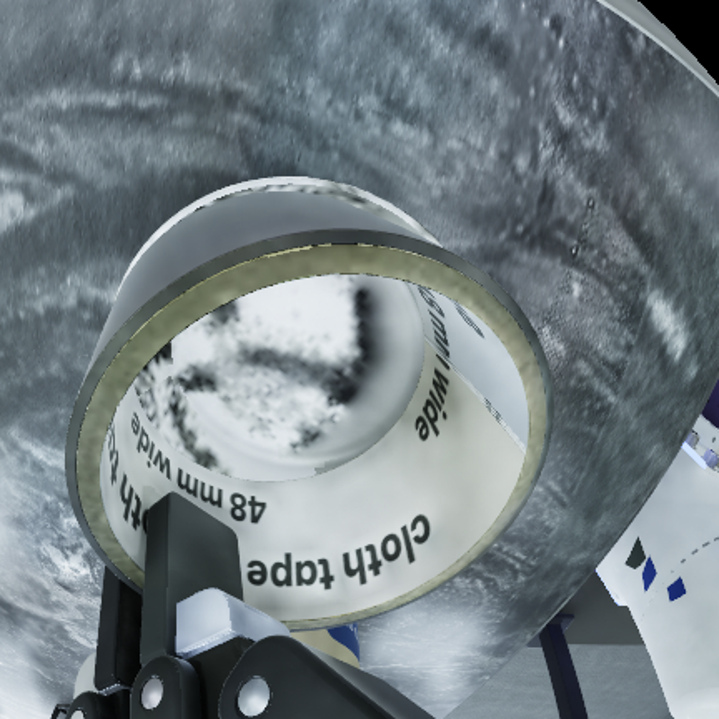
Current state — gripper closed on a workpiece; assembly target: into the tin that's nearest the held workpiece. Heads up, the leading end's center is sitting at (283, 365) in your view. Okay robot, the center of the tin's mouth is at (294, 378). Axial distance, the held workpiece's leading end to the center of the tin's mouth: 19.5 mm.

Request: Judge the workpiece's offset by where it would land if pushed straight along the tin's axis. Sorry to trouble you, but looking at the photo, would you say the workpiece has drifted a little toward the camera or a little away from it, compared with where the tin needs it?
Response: toward

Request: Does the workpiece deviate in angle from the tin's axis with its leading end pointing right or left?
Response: left

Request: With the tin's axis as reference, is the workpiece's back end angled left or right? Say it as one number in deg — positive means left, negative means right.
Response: -13.7

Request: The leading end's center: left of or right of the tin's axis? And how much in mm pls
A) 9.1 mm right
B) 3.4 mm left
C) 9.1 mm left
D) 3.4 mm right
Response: B

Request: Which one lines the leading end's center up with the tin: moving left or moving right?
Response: right

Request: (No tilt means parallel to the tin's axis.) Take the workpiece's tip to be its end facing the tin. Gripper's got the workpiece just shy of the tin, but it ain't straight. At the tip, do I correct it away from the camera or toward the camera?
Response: Away
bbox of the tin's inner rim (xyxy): [114, 183, 479, 525]
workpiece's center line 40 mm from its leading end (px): (320, 464)
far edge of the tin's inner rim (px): (272, 524)
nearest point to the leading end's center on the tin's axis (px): (291, 406)
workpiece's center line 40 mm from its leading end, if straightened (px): (269, 444)
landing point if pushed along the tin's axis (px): (287, 342)
